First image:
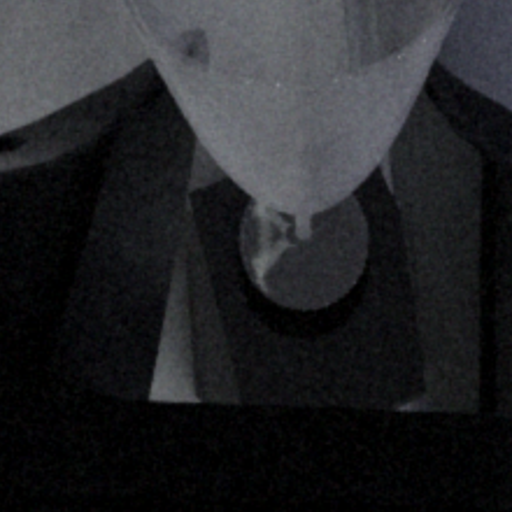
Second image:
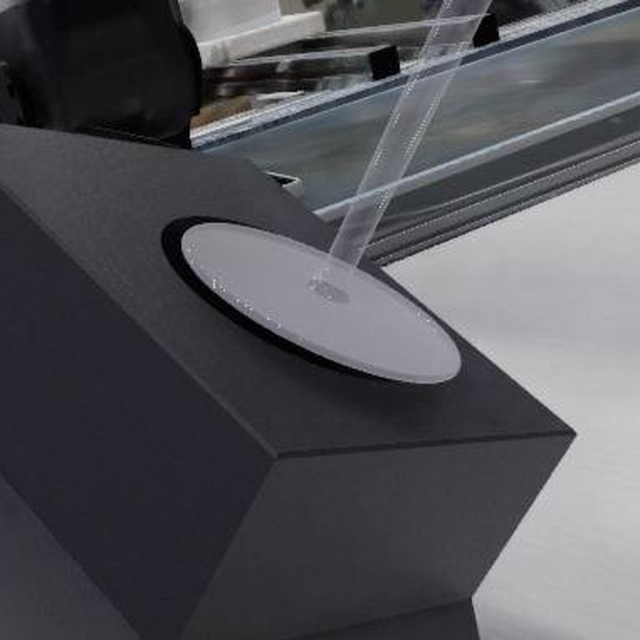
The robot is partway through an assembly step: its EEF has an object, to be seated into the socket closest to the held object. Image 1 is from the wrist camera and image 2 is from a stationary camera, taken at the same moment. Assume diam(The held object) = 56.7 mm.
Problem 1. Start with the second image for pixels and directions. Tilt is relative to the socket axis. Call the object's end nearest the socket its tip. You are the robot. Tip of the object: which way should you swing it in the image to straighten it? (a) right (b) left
b
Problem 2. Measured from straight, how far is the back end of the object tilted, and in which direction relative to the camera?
2.9°, away from the camera
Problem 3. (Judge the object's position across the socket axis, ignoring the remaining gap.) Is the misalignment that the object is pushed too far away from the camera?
No
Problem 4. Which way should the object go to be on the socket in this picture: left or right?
left
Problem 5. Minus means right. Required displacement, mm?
4 mm
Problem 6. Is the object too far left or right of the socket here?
right
